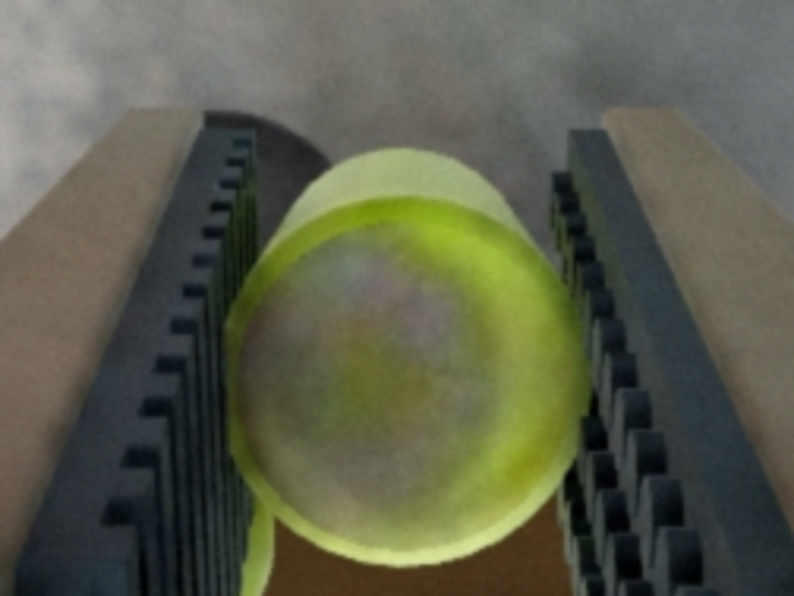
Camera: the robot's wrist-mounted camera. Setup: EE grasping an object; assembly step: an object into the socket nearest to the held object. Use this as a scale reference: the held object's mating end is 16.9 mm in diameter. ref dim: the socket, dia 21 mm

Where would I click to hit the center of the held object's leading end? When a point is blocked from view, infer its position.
(400, 278)
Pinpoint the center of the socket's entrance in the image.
(219, 261)
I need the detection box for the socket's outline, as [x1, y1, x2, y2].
[71, 109, 367, 406]
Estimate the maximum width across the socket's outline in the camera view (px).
299
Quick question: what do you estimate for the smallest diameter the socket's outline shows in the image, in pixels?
291
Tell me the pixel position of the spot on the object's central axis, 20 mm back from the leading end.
(402, 329)
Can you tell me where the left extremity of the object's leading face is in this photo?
(271, 278)
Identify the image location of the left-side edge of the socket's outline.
(71, 260)
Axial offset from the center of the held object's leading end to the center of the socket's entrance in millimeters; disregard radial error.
Hard to tell from nearly end-on: roughly 0 to 14 mm. A side view would settle it.
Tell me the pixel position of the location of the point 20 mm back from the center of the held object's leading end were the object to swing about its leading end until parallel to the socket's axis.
(403, 325)
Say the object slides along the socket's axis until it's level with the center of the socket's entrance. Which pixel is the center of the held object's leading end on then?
(399, 256)
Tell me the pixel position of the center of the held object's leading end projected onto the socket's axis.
(203, 283)
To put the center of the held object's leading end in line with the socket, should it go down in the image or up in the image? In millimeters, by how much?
0.3 mm down
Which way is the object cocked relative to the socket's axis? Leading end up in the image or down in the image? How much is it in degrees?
1° up
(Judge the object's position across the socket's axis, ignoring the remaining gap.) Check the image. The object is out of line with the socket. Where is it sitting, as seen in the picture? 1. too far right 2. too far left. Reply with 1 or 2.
1
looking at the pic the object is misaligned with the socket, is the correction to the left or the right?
to the left
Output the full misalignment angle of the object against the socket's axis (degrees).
1
